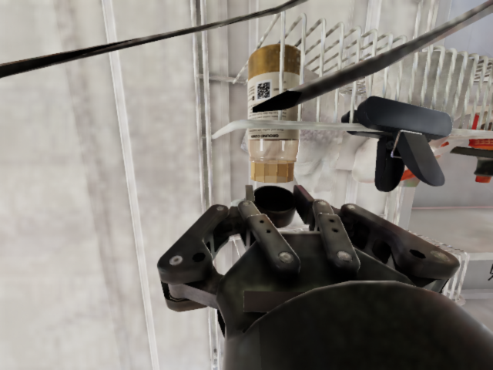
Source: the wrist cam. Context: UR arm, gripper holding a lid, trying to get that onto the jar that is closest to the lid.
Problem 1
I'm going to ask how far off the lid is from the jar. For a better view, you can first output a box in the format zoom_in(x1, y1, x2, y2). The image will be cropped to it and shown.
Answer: zoom_in(230, 160, 330, 260)
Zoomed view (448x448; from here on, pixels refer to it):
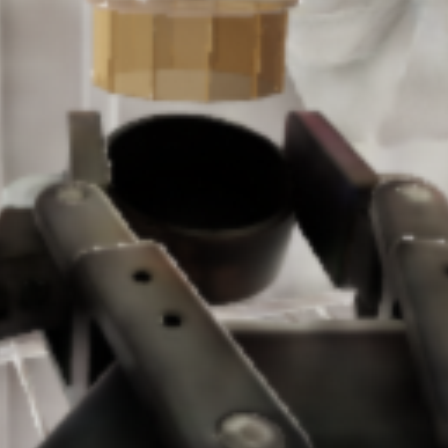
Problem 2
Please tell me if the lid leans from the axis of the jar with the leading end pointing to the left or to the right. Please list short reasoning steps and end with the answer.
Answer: Leading end at (196, 168)
10 mm back along its center line: (191, 204)
If it were straight, that would be at (195, 212)
The difference has a component of 3.8 px to the left
At about 4.65 px/mm, that's 3.8 / 4.65 = 0.8 mm
Its tail end leans asin(0.8 / 10) = 5° that way, so its leading end points to the right
Final answer: Right
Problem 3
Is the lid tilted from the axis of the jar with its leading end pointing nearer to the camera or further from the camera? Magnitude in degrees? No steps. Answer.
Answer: 20° nearer
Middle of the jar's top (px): (187, 84)
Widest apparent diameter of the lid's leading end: 210 px
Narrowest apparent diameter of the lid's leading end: 123 px
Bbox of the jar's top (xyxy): [94, 69, 283, 102]
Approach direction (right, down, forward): [0.00, -0.98, -0.21]
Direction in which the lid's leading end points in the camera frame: [0.03, -0.84, -0.53]
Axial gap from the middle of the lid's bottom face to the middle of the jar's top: 18.7 mm
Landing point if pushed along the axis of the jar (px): (199, 81)
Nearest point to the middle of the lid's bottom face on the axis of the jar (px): (184, 172)
